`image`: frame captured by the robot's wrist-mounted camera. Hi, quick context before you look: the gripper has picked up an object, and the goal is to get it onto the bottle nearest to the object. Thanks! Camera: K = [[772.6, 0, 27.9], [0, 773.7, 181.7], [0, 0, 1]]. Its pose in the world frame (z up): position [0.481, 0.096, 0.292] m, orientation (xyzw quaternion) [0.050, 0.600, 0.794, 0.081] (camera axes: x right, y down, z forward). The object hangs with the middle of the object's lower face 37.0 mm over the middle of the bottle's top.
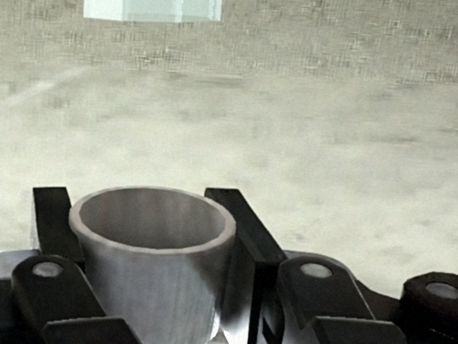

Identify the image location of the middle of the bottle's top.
(150, 17)
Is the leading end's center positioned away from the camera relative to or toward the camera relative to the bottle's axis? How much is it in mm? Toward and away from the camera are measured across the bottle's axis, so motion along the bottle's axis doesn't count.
Hard to tell from this view: probably between 14.0 mm toward and 1.0 mm toward. I'd look again from closer, or from another side.
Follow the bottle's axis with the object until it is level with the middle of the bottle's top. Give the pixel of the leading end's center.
(164, 20)
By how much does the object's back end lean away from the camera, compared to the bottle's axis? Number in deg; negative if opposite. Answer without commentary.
+7
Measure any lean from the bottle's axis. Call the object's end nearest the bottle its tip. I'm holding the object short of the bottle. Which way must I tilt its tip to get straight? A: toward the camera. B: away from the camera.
B
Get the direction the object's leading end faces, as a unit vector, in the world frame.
[-0.03, -0.12, -0.99]
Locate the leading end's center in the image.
(151, 215)
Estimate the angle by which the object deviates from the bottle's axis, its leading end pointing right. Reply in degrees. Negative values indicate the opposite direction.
+1
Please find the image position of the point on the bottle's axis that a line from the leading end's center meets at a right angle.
(139, 202)
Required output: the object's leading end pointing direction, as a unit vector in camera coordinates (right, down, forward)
[0.02, -0.92, -0.39]
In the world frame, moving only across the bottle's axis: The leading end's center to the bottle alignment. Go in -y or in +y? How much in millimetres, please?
Can't tell exactly from this view: probably between 2.0 mm +y and 13.0 mm +y. I'd look again from closer, or from another side.
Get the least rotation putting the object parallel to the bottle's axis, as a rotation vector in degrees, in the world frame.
[7, -2, 0]
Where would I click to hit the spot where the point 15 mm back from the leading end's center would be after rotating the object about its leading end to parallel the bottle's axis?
(147, 286)
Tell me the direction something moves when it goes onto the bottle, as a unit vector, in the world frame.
[0.00, 0.00, -1.00]
